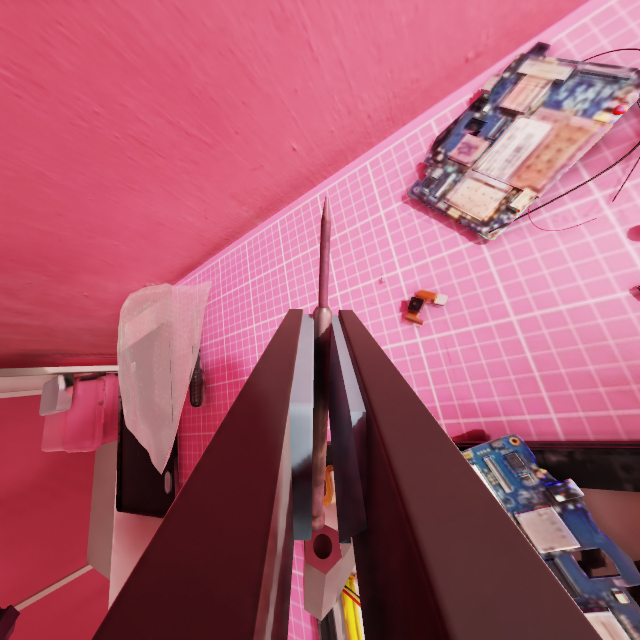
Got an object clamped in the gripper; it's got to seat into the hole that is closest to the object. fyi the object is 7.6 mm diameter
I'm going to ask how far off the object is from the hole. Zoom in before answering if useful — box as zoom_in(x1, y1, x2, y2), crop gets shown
zoom_in(210, 460, 390, 640)
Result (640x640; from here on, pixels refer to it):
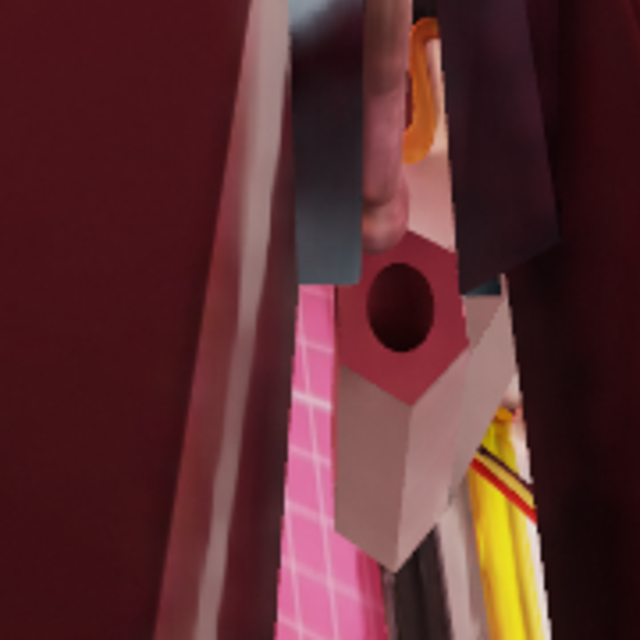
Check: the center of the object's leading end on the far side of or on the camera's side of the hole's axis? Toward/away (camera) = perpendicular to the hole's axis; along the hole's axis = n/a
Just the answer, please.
camera's side
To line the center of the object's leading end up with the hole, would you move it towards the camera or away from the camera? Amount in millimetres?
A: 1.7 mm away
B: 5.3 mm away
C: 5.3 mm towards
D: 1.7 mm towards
B
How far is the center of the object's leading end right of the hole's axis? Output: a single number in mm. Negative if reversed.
-3.9
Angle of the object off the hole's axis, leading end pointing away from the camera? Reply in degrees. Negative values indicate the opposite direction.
-4.2
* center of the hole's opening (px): (400, 305)
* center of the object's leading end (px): (373, 215)
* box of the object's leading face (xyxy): [336, 175, 408, 259]
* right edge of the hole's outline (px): (434, 310)
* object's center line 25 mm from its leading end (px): (379, 39)
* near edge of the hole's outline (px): (398, 352)
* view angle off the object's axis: 30.5°
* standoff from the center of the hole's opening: 28.9 mm
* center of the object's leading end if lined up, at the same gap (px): (412, 163)
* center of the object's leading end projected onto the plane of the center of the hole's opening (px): (365, 358)
